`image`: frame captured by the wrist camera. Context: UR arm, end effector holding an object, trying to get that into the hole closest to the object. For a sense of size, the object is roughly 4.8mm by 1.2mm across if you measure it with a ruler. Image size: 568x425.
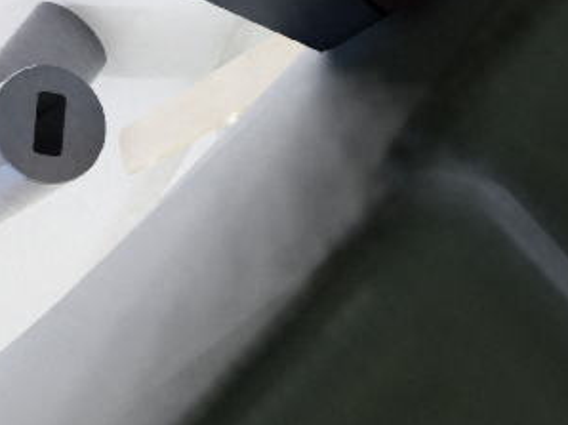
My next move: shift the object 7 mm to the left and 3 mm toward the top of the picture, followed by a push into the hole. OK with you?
No. Tilt the object's rear end 3° to the right, pivoting on its leading end. Turn it 13° clockwise, as seen from its rear end. Then make that move, and slide it straight in.
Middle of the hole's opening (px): (49, 123)
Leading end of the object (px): (126, 153)
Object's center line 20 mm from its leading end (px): (190, 114)
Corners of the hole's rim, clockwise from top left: (38, 90), (66, 95), (61, 157), (32, 152)
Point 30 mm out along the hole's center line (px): (156, 51)
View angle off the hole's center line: 23°
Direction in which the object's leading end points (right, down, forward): [-0.35, 0.17, 0.92]
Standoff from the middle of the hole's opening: 2 mm
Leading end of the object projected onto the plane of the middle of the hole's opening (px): (117, 157)
